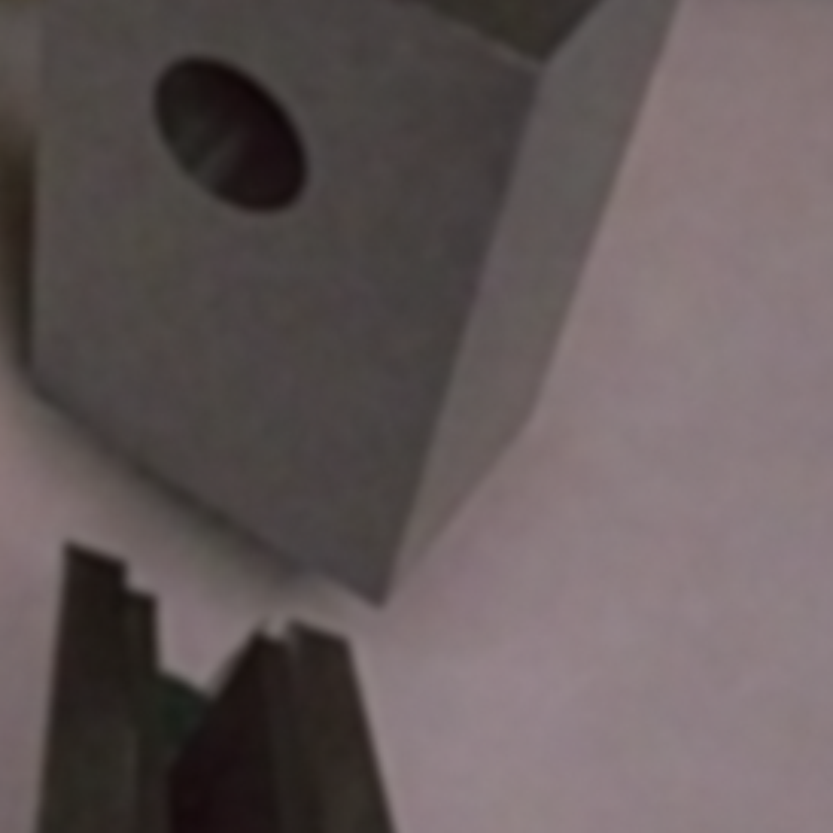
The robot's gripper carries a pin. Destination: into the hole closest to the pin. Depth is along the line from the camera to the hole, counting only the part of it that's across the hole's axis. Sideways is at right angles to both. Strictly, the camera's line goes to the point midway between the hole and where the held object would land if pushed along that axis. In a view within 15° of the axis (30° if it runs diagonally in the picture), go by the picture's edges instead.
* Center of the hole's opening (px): (229, 136)
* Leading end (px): (269, 618)
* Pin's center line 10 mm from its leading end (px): (185, 720)
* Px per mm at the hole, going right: 14.7
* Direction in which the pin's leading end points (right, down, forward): [0.61, -0.63, 0.48]
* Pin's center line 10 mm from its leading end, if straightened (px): (186, 720)
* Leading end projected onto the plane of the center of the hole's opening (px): (404, 454)
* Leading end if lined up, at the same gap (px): (70, 293)
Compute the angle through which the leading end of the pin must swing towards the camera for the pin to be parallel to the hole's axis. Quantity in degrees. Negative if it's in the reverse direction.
-1
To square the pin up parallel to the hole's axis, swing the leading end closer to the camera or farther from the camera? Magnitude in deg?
Farther, 1°
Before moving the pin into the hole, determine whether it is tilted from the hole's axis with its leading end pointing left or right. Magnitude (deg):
0°
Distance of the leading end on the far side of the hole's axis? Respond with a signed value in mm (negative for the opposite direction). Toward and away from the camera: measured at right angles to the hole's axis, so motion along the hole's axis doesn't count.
+14.0
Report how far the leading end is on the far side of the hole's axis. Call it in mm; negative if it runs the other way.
+14.0
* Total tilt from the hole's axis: 1°
